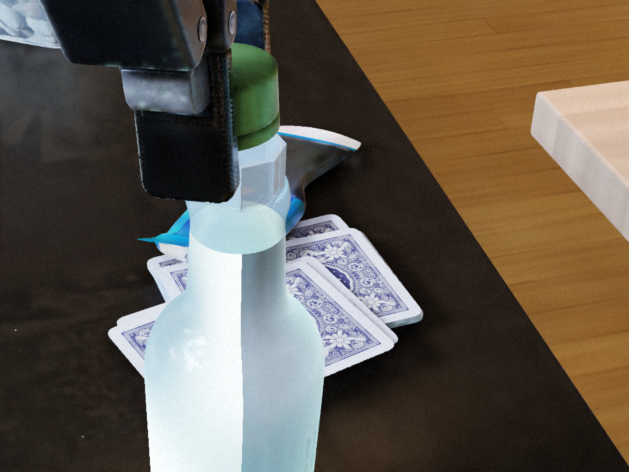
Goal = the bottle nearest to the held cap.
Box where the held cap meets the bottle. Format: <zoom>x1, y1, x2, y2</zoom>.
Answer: <zoom>80, 0, 340, 260</zoom>
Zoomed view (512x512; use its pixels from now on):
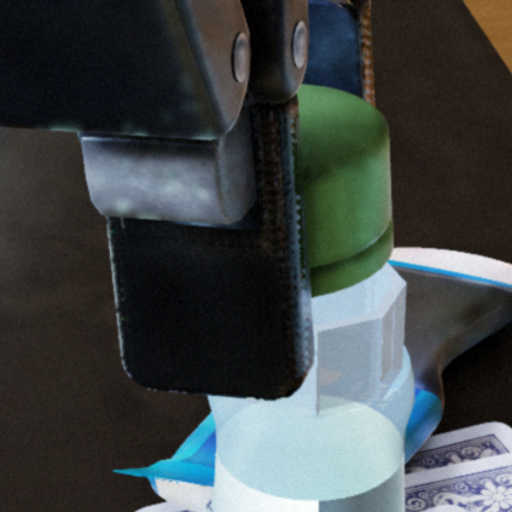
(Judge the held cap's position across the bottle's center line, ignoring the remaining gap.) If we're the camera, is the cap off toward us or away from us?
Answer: toward us
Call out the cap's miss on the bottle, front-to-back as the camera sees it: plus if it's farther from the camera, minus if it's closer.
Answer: -1.5 mm
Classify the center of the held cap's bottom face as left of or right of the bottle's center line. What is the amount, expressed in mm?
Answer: 4.3 mm left
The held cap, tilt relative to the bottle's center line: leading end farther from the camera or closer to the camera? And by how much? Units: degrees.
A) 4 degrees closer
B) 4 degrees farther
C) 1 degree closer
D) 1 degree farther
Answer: A
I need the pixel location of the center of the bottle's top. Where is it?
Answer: (314, 282)
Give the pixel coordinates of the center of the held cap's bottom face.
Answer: (279, 248)
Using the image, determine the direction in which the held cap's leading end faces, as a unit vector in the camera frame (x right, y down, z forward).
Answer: [0.02, 0.85, 0.52]
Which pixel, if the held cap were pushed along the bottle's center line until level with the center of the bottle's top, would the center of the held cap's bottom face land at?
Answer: (279, 288)
